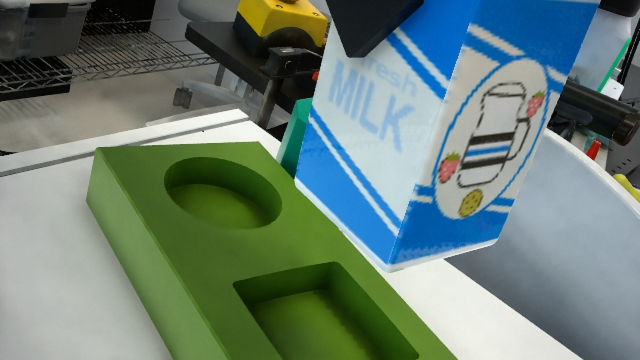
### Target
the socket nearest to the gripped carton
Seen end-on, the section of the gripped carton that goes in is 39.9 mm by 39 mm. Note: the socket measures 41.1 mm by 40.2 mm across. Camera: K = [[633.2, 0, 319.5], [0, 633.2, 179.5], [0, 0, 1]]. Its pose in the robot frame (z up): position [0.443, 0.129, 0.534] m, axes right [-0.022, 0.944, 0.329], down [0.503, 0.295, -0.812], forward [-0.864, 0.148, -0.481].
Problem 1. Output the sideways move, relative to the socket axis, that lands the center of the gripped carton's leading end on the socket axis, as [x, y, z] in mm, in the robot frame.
[4.3, -5.5, 0.0]
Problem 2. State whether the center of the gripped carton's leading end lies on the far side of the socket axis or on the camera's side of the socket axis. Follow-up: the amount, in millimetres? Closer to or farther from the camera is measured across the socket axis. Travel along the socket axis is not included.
far side, 5.7 mm
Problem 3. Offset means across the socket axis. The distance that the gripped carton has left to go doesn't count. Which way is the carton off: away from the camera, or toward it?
away
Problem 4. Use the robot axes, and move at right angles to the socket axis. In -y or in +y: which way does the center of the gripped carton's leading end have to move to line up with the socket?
-y
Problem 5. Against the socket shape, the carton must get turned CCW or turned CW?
CCW
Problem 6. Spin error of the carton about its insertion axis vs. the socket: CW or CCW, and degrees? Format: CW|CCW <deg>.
CW 1.6
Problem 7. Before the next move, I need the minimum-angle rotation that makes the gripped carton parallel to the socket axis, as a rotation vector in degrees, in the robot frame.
[-7, 2, 0]
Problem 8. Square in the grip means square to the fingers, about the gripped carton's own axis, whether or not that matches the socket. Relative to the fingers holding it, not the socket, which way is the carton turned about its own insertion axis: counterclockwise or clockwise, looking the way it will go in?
Clockwise
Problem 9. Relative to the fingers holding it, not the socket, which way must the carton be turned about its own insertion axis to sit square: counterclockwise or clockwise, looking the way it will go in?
Counterclockwise
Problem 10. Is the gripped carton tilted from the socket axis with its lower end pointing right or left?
right
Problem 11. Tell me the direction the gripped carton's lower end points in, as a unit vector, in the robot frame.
[0.03, 0.12, -0.99]
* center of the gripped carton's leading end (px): (392, 216)
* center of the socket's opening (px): (325, 319)
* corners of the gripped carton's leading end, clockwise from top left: (291, 186), (397, 170), (496, 246), (385, 277)
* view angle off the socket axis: 50.1°
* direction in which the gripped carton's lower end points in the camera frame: [-0.22, 0.86, 0.47]
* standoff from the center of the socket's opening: 35.3 mm
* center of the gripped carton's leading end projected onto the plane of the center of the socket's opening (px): (344, 314)
